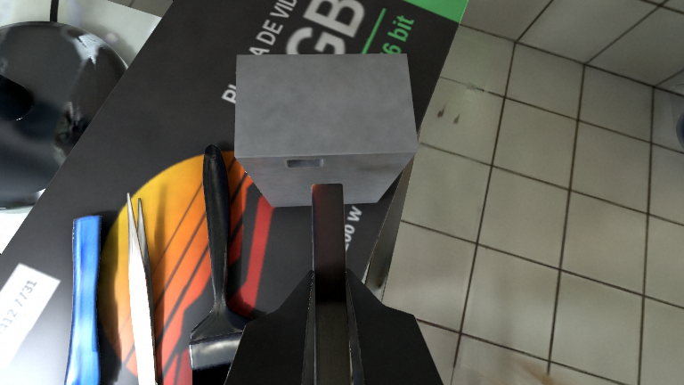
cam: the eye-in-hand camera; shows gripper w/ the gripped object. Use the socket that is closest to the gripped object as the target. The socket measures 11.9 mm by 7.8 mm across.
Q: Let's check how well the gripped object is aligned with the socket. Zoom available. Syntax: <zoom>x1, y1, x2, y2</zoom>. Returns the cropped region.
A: <zoom>220, 100, 410, 290</zoom>
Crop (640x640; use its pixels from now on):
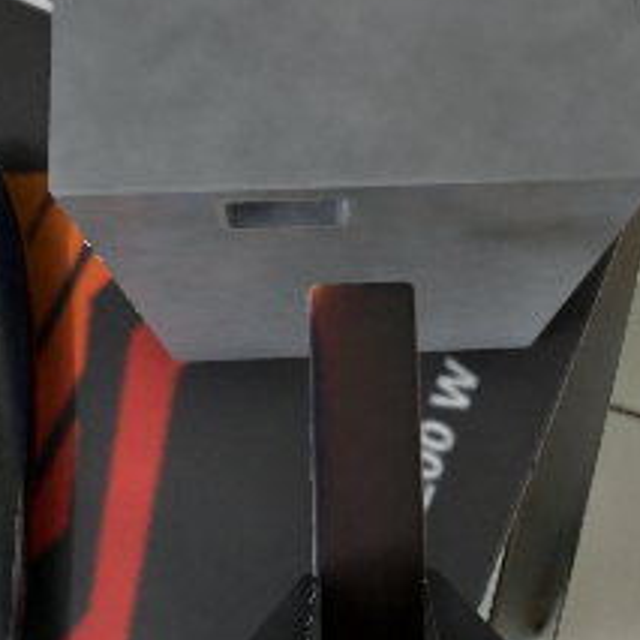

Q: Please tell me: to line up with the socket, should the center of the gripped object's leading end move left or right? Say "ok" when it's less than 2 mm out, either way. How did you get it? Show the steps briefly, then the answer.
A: Leading end at (362, 288), socket at (287, 214)
Gap along the axis ≈ 8.1 mm
Pushed straight in, it lands at (358, 209)
Its miss has a component of 71.4 px right
Scale that way ≈ 10.09 px/mm
Offset = 71.4 / 10.09 = 7.1 mm
So: Left

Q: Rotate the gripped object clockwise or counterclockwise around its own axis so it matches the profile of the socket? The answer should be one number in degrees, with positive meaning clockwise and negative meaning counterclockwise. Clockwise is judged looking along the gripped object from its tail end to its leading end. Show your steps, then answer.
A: Across its leading end, its midline runs from (309, 290) to (414, 287)
Matched to the socket, that would run from (309, 289) to (414, 287)
So it's rolled about 2° counterclockwise
So: +2

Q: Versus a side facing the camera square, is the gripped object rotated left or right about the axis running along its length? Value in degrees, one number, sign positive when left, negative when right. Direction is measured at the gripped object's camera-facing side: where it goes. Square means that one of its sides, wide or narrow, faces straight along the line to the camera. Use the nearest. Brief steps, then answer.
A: Across its leading end, its midline runs from (309, 290) to (414, 287)
Square to the camera, that would run from (309, 290) to (414, 287)
So it's rolled about 0°
So: 0

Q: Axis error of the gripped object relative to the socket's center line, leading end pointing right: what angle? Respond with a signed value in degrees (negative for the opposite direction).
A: +1

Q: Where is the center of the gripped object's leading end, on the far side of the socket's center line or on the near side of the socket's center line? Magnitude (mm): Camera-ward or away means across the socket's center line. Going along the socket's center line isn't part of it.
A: 0.7 mm to the near side
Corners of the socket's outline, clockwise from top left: (222, 203), (346, 198), (346, 224), (230, 228)
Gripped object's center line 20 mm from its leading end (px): (368, 495)
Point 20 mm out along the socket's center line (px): (293, 413)
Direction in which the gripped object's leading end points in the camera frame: [-0.04, -0.97, 0.24]
